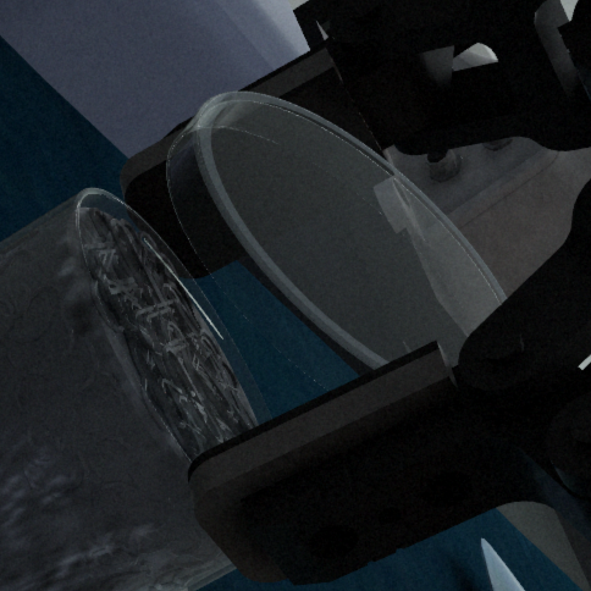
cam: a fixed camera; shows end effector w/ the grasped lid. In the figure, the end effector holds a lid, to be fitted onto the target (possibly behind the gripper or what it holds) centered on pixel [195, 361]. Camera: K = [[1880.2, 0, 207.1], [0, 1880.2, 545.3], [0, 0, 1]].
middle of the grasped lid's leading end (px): (338, 278)
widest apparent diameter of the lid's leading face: 425 px
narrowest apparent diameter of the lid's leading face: 172 px
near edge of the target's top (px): (146, 390)
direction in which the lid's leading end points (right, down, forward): [-0.59, 0.61, 0.53]
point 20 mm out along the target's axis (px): (314, 291)
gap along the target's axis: 24 mm
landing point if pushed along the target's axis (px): (196, 361)

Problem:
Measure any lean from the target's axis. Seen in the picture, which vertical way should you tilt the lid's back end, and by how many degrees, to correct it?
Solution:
Down, 16°

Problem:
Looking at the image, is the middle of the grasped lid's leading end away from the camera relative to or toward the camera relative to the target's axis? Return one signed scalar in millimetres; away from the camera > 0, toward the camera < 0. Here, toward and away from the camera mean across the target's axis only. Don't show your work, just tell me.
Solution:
0

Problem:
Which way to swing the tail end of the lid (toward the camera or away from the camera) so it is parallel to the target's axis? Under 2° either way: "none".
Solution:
away

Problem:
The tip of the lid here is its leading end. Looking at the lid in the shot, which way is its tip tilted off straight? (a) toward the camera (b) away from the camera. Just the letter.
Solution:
b
